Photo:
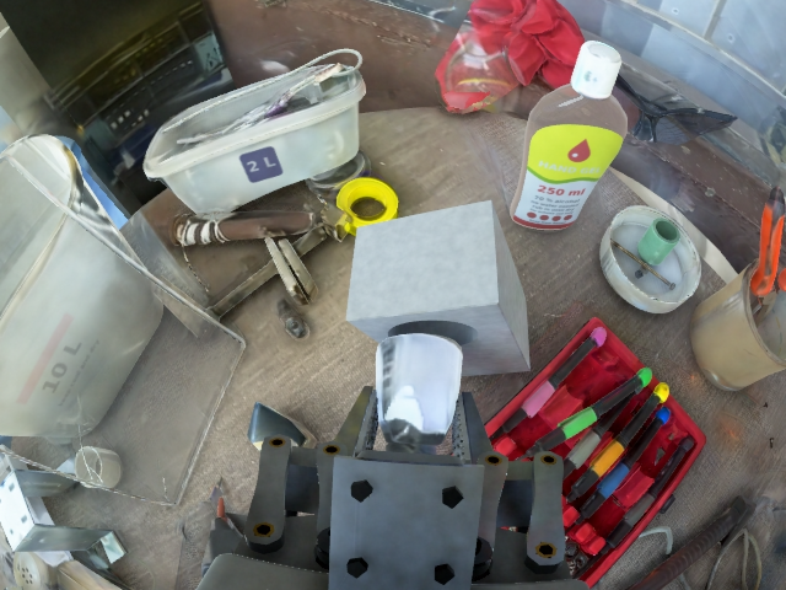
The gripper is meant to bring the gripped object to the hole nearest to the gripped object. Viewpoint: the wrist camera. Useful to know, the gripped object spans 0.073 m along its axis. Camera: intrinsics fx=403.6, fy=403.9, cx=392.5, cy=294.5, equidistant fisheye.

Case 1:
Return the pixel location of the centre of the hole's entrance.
(432, 335)
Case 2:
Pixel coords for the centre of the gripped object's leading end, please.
(419, 345)
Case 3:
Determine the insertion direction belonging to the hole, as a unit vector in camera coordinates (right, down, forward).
[0.06, -0.91, 0.42]
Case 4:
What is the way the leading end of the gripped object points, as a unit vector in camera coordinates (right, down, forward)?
[0.06, -0.90, 0.43]
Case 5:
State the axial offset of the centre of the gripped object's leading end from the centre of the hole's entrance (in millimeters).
2.9 mm
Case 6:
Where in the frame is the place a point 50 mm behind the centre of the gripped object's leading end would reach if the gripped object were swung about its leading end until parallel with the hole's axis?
(414, 445)
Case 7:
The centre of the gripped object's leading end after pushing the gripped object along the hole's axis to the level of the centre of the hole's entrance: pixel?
(419, 340)
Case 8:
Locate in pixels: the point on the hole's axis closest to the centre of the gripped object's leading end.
(432, 341)
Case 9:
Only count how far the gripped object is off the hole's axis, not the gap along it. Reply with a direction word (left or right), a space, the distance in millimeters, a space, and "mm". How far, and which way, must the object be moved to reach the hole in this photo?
right 6.5 mm
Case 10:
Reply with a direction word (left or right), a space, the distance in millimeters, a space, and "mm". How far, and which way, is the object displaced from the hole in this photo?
left 6.5 mm
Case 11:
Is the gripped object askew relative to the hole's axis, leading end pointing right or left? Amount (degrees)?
0°
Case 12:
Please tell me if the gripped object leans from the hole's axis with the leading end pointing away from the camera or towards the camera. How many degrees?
away, 1°
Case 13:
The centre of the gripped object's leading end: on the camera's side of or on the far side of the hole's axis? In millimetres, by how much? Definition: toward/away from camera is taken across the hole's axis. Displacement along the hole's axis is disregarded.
far side, 8.0 mm
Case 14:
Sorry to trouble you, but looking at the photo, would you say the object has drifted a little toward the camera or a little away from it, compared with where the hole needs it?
away
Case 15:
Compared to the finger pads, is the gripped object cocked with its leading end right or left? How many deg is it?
left, 1°
